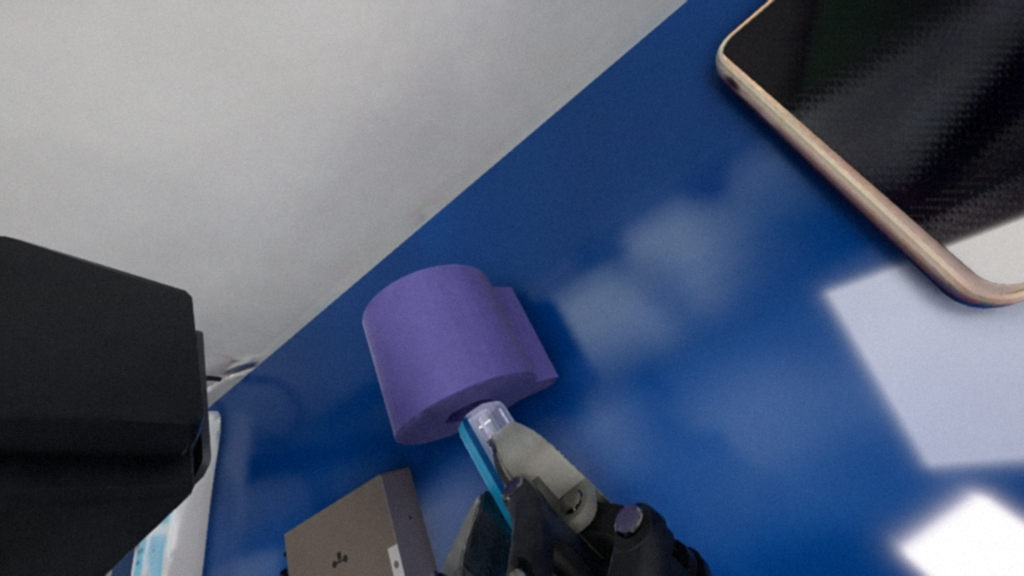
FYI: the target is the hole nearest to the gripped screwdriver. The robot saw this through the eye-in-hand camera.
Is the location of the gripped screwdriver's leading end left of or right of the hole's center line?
right
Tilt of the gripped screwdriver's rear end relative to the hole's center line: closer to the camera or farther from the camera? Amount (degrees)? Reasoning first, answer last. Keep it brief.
If it were straight, the gripped screwdriver would be seen about 77° from end-on
It's seen about 74° from end-on
Its rear end leans 77 - 74 = 3° closer to the camera, so its leading end points farther from the camera
Final answer: closer, 3°
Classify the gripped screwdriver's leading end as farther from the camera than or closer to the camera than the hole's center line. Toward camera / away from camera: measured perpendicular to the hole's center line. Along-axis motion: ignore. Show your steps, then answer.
Leading end at [477, 411], hole at [470, 411]
Gap along the axis ≈ 3.7 mm
Pushed straight in, it lands at [474, 403]
Its miss has a component of 5.2 px closer to the camera
Scale that way ≈ 0.53 px/mm
Offset = 5.2 / 0.53 = 9.8 mm
Final answer: closer
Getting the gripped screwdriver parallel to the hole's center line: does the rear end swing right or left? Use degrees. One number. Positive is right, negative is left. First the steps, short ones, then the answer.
Leading end at [477, 411]
10 mm back along its center line: [488, 430]
If it were straight, that would be at [485, 432]
The difference has a component of 3.4 px right
At about 2.33 px/mm, that's 3.4 / 2.33 = 1.5 mm
Its rear end leans asin(1.5 / 10) = 9° that way, so its leading end points left
Final answer: -9
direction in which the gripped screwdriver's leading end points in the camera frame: [-0.54, -0.70, 0.46]
